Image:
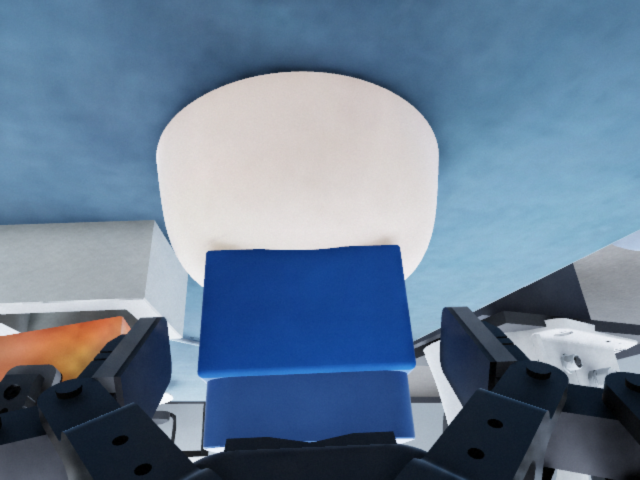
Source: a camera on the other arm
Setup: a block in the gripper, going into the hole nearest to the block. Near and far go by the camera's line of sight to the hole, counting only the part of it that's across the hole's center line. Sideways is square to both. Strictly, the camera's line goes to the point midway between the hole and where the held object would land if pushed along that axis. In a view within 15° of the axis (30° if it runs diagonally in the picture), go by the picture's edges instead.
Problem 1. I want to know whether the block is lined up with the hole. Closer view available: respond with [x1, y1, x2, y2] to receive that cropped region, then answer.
[0, 200, 250, 450]
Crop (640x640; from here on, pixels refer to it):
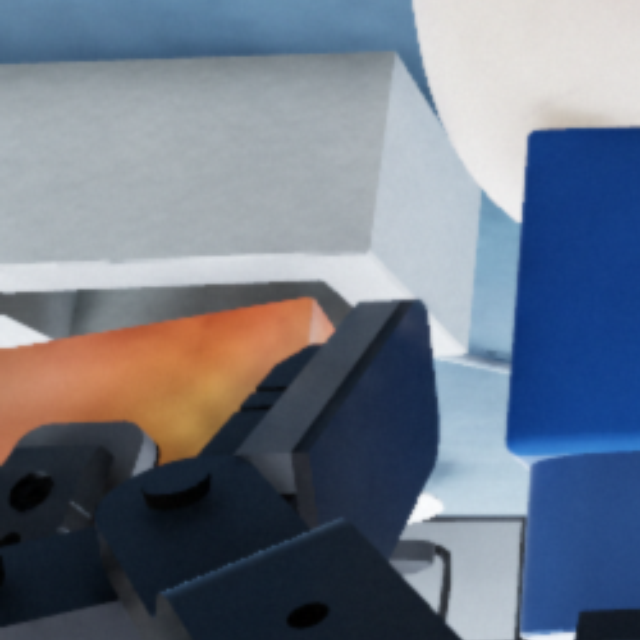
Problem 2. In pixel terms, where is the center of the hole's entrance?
[185, 314]
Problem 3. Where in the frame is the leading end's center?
[178, 363]
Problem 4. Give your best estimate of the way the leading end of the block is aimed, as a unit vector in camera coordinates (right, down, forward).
[-0.19, -0.76, 0.63]
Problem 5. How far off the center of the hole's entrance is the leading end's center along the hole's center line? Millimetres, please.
9.7 mm
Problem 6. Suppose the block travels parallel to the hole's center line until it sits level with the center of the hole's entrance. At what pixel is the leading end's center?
[187, 315]
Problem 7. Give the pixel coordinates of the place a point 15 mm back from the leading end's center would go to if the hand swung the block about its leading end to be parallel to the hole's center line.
[163, 440]
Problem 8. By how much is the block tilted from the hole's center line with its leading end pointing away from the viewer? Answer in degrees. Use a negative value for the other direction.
+15
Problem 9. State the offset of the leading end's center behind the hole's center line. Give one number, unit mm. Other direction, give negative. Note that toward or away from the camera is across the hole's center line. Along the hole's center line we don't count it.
+0.5
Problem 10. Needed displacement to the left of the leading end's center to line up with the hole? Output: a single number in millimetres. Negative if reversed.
+0.4
